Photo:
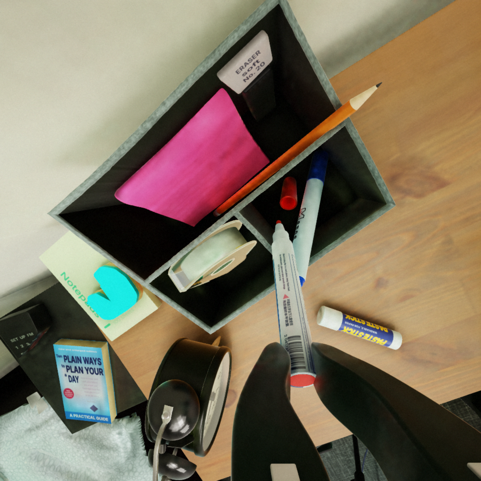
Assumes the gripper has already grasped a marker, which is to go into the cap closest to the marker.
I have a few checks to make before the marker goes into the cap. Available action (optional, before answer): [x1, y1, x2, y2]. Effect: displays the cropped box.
[220, 150, 320, 250]
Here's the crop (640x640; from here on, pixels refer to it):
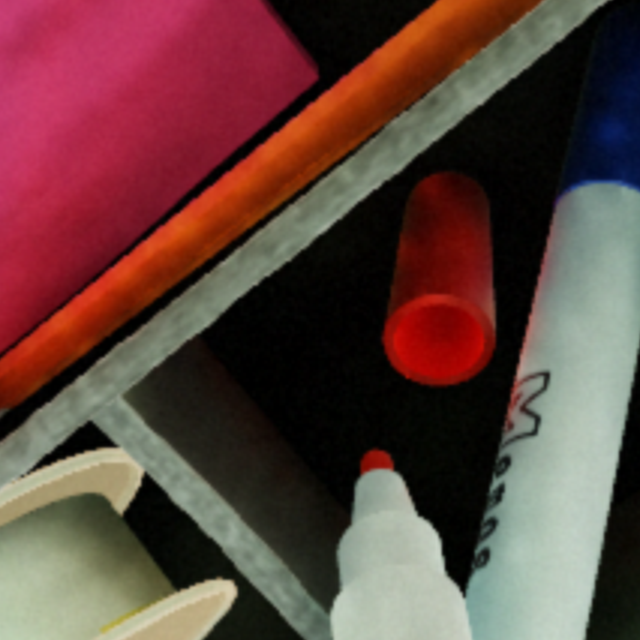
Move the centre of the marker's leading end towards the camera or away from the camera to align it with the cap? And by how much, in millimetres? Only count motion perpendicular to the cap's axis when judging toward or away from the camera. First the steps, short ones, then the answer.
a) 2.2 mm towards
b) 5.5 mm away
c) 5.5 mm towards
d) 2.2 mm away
Leading end at (375, 458), cap at (439, 341)
Gap along the axis ≈ 29.4 mm
Pushed straight in, it lands at (388, 324)
Its miss has a component of 13.6 px towards the camera
Scale that way ≈ 6.05 px/mm
Offset = 13.6 / 6.05 = 2.2 mm
Final answer: d
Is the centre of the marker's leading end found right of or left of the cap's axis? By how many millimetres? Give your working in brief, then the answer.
Leading end at (375, 458), cap at (439, 341)
Gap along the axis ≈ 29.4 mm
Pushed straight in, it lands at (388, 324)
Its miss has a component of 51.4 px left
Scale that way ≈ 7.36 px/mm
Offset = 51.4 / 7.36 = 7.0 mm
Final answer: Left, 7.0 mm
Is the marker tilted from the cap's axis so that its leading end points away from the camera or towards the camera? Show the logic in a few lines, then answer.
If it were straight, the marker would be seen about 39° from end-on
It's seen about 37° from end-on
Its rear end leans 39 - 37 = 2° towards the camera, so its leading end points away from the camera
Final answer: Away
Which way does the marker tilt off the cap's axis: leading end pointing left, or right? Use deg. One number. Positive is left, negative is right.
8
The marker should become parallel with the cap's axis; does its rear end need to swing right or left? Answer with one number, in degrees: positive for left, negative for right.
8
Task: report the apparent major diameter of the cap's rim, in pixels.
90 px
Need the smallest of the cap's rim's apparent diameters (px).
73 px
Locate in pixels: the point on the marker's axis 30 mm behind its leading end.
(398, 618)
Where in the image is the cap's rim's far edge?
(435, 377)
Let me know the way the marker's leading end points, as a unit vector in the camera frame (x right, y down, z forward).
[0.02, -0.65, 0.76]
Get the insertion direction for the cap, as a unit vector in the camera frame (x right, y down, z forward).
[0.16, -0.67, 0.72]
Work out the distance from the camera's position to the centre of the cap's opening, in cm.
25.3 cm
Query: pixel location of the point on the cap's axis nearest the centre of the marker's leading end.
(430, 476)
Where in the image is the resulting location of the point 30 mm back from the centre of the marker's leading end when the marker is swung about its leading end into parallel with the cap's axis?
(359, 624)
